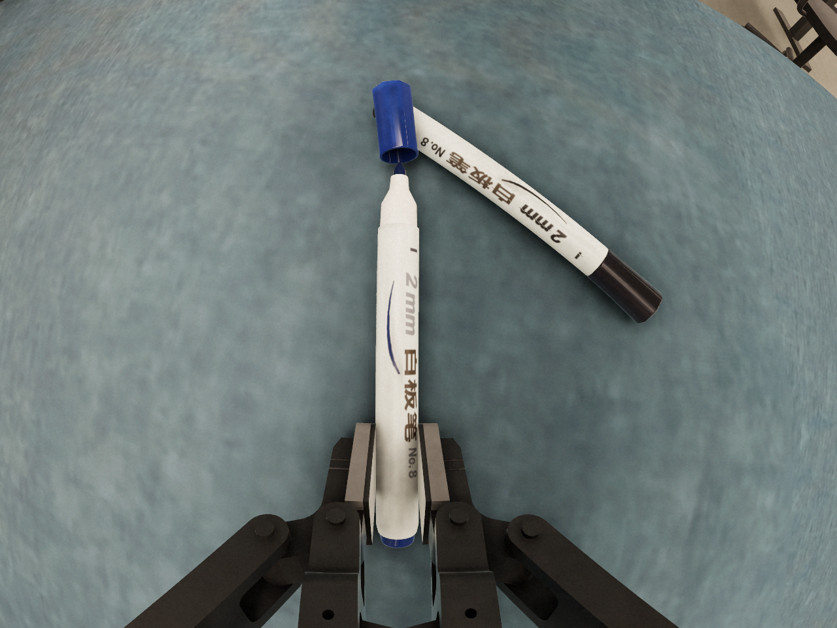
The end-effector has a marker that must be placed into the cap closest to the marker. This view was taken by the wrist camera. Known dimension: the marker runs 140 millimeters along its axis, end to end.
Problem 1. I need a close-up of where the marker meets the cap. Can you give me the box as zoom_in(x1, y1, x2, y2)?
zoom_in(350, 130, 450, 230)
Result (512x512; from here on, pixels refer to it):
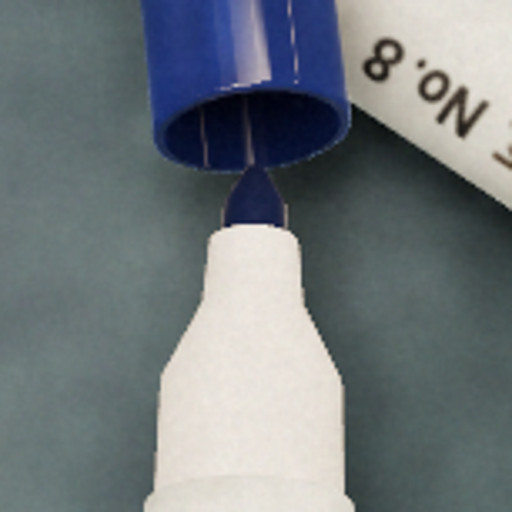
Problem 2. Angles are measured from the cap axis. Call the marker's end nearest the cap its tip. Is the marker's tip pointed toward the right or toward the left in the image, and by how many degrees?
Toward the right, 6.9°
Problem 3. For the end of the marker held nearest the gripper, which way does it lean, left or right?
left
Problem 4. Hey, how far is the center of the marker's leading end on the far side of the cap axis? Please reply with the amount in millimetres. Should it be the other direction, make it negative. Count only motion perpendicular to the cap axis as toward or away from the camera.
0.2
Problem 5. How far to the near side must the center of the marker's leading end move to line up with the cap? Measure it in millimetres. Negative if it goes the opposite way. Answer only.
0.2
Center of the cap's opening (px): (252, 131)
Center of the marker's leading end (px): (255, 169)
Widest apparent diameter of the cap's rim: 178 px
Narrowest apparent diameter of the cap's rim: 76 px
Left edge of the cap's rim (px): (163, 142)
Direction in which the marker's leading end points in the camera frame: [0.00, -1.00, 0.08]
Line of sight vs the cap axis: 64.0 degrees
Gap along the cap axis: 3.0 mm
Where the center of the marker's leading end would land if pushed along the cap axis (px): (251, 132)
